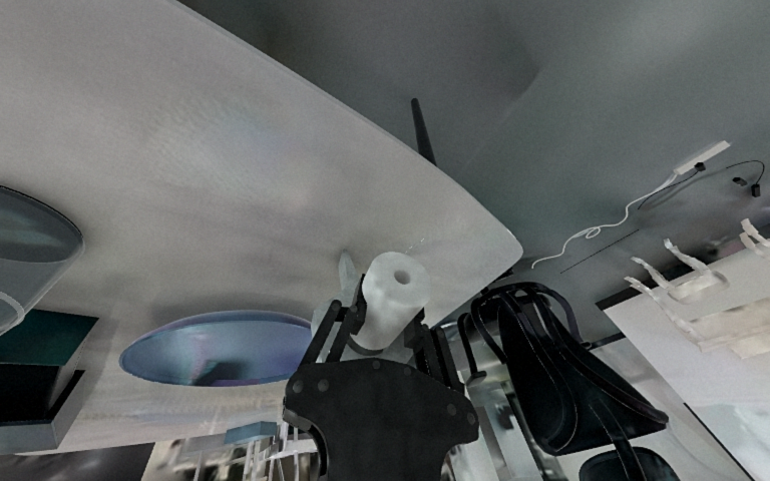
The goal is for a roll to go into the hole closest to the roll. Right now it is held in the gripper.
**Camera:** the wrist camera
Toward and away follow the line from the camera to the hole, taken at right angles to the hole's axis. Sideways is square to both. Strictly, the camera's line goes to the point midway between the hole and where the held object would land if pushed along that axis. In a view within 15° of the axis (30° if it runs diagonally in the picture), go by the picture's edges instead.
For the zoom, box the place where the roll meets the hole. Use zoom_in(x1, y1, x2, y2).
zoom_in(280, 190, 450, 360)
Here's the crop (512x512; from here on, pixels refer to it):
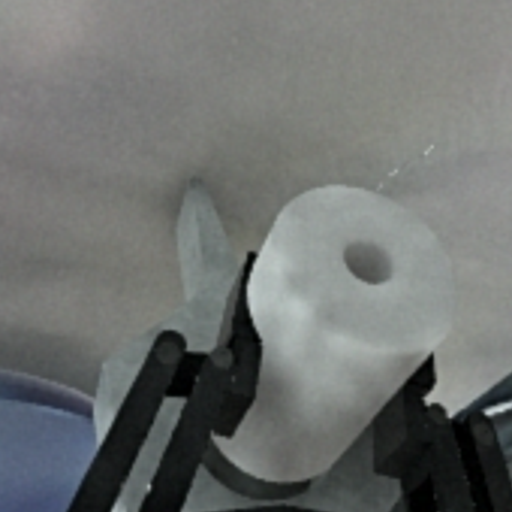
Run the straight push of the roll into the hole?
Yes. It's lined up and straight, so guide it straight in.
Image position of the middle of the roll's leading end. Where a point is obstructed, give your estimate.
(277, 401)
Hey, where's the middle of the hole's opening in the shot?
(266, 415)
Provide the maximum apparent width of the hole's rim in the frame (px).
164 px
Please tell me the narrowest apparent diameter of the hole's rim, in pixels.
149 px
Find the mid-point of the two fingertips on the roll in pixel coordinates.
(325, 310)
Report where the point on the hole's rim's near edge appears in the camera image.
(223, 485)
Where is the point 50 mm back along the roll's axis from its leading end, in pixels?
(348, 292)
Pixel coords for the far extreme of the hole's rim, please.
(301, 356)
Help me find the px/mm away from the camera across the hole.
3.5
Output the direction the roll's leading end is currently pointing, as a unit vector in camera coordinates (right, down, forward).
[-0.34, 0.69, 0.64]
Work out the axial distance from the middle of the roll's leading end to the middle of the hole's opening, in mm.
8.9 mm
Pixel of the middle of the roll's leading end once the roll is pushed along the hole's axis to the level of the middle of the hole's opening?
(267, 417)
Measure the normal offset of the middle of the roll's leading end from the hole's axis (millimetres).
0.6 mm
